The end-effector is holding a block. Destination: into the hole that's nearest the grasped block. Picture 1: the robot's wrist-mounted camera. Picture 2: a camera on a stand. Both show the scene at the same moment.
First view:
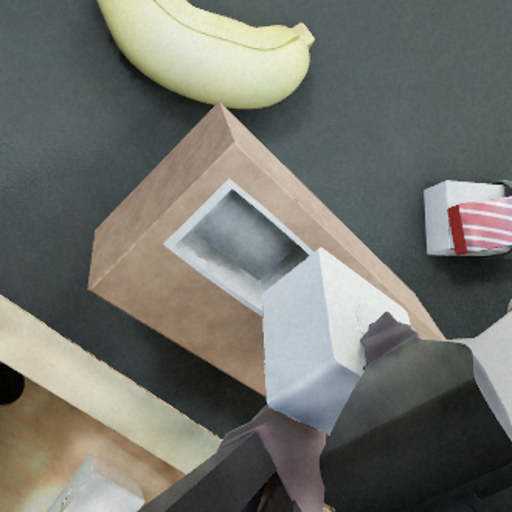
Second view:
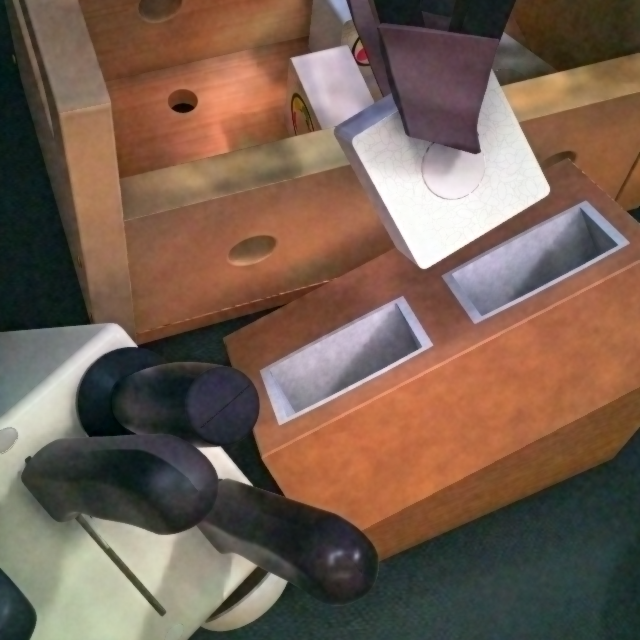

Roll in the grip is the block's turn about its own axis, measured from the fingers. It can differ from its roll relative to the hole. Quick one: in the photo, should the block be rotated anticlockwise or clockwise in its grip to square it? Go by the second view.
It should be rotated clockwise in its grip.
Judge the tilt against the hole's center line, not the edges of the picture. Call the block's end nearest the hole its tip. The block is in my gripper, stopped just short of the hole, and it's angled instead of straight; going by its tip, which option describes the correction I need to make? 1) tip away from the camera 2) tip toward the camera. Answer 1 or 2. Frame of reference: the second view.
1
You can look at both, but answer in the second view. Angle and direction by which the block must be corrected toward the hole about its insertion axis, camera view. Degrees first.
4° clockwise
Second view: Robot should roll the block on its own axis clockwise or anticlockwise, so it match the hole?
clockwise
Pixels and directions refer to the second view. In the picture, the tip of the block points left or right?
right
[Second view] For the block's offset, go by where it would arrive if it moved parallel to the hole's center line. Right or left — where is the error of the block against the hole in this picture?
Left
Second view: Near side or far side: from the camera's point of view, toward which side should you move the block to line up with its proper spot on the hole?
Far side
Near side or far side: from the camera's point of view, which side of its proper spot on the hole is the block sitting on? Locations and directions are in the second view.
Near side
